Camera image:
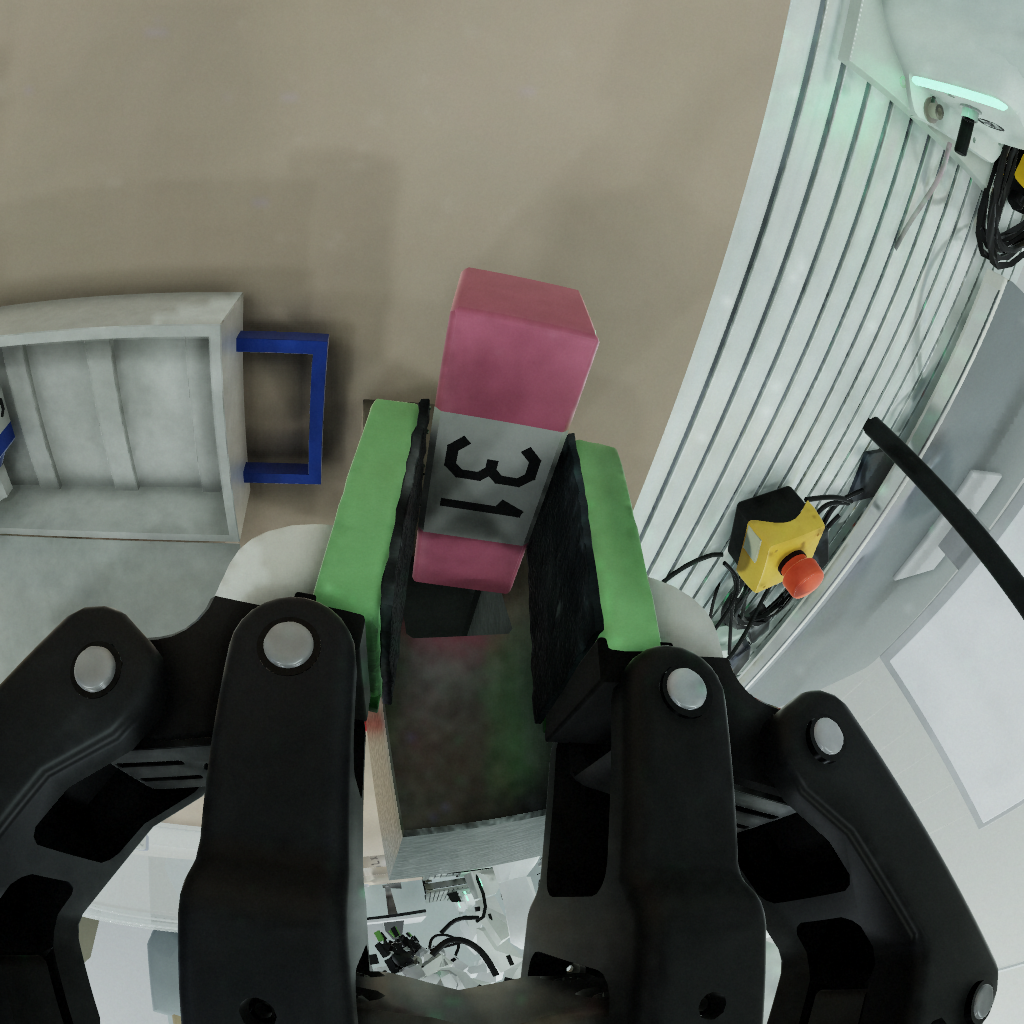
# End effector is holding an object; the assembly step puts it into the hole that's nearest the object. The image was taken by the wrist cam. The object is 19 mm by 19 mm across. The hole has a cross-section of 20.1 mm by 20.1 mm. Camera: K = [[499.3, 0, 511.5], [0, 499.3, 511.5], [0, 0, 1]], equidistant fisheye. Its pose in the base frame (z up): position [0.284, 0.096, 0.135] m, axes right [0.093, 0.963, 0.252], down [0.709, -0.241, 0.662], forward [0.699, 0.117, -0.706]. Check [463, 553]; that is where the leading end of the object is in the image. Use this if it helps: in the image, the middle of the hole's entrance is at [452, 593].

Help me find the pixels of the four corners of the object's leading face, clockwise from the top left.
[422, 513], [509, 526], [509, 597], [411, 584]
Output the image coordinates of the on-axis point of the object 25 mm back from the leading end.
[485, 457]
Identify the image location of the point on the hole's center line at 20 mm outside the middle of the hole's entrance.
[472, 517]
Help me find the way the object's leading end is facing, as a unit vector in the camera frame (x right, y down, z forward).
[-0.22, 0.70, 0.68]
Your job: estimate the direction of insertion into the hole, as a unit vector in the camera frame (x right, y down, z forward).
[-0.25, 0.75, 0.61]
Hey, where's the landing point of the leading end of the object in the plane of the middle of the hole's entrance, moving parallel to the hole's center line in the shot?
[460, 563]
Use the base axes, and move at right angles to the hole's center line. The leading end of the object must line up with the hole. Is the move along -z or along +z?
+z
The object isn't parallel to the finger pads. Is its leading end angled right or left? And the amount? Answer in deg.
0°
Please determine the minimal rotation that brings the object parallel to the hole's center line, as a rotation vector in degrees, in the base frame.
[-1, -4, -3]
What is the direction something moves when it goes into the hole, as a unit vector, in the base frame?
[0.94, -0.35, 0.00]
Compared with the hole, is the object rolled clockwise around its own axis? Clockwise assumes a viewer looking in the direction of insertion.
Yes
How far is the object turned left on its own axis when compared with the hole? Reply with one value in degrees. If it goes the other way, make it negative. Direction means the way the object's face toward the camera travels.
13
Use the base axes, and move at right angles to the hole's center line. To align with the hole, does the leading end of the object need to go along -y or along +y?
-y
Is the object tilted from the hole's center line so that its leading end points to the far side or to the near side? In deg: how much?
5° to the far side
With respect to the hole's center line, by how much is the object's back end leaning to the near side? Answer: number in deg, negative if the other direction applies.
5
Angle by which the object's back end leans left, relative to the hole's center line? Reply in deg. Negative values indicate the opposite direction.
1
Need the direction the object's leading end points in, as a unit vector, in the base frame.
[0.95, -0.30, -0.07]
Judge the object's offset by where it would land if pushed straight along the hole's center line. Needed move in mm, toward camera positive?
9 mm
